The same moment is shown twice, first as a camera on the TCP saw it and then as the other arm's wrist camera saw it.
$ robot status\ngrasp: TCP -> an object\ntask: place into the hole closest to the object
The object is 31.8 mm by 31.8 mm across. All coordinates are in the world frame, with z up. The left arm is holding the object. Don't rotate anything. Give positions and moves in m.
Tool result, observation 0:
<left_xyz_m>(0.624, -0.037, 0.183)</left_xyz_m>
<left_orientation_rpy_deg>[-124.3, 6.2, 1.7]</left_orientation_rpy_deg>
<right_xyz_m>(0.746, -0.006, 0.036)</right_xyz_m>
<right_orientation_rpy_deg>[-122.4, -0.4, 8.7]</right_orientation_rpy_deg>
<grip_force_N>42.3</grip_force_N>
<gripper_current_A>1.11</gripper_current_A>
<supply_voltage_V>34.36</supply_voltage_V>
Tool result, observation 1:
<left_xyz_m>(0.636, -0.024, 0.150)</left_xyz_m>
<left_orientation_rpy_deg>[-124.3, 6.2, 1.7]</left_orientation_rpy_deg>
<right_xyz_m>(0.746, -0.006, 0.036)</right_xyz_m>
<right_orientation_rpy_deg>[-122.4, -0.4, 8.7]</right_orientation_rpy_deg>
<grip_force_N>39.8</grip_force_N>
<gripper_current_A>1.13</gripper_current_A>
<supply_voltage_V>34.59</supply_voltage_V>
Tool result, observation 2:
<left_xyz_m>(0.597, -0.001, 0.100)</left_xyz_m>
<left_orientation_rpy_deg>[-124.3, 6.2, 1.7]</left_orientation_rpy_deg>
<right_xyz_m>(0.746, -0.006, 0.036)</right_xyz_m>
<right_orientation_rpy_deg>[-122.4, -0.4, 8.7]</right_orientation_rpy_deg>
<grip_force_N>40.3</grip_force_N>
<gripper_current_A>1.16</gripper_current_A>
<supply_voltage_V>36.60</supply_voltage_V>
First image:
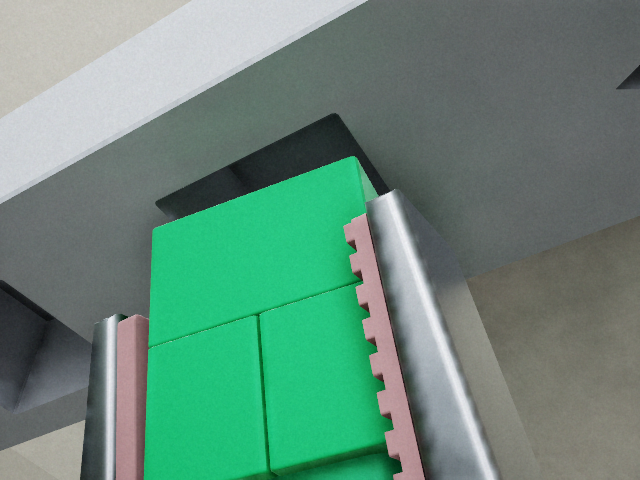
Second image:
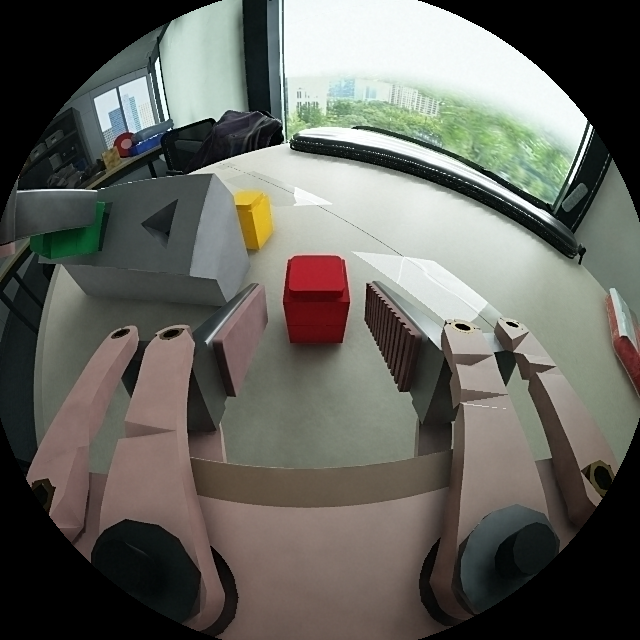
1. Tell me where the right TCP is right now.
(0.746, -0.006, 0.036)
